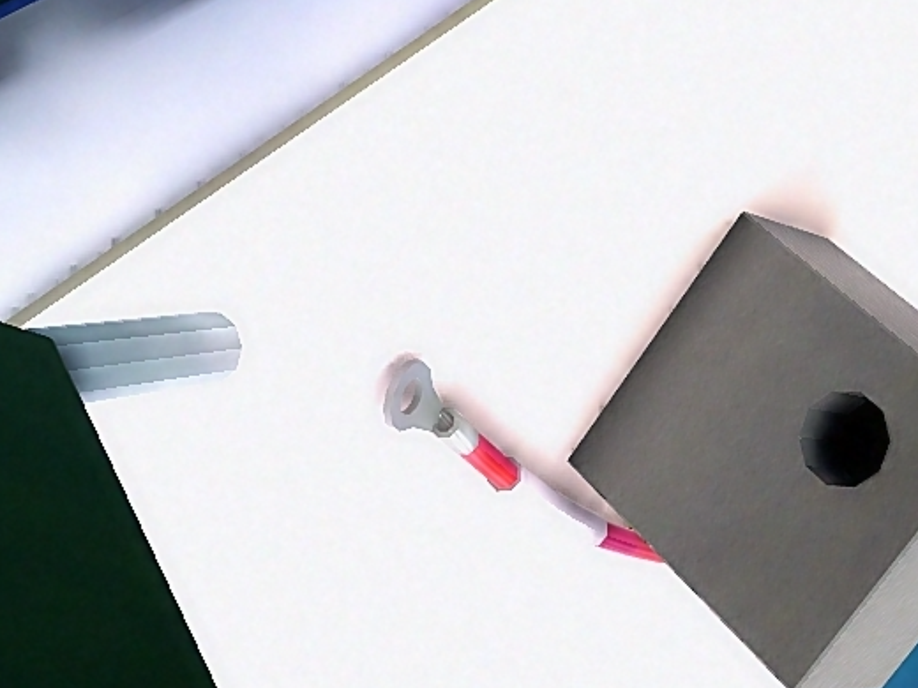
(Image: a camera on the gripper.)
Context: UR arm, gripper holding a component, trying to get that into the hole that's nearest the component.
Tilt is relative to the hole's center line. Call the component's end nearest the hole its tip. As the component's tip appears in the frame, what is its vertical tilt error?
Tip tilted up
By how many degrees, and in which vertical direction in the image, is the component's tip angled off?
9° up
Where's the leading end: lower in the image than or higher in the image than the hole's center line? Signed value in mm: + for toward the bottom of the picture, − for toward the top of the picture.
0.1
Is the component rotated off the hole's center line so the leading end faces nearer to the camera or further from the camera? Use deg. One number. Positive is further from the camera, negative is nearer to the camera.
14
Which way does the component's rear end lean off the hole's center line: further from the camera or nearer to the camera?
Nearer
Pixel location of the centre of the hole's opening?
(843, 438)
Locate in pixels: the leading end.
(219, 346)
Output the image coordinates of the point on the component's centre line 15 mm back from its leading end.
(100, 360)
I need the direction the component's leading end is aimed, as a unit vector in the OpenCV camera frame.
[0.50, 0.01, 0.87]
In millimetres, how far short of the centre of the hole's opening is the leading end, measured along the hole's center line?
101.9 mm
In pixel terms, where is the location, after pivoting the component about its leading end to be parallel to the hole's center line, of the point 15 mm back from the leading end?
(66, 323)
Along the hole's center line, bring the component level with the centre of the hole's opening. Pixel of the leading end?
(840, 439)
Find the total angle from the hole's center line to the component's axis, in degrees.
16°
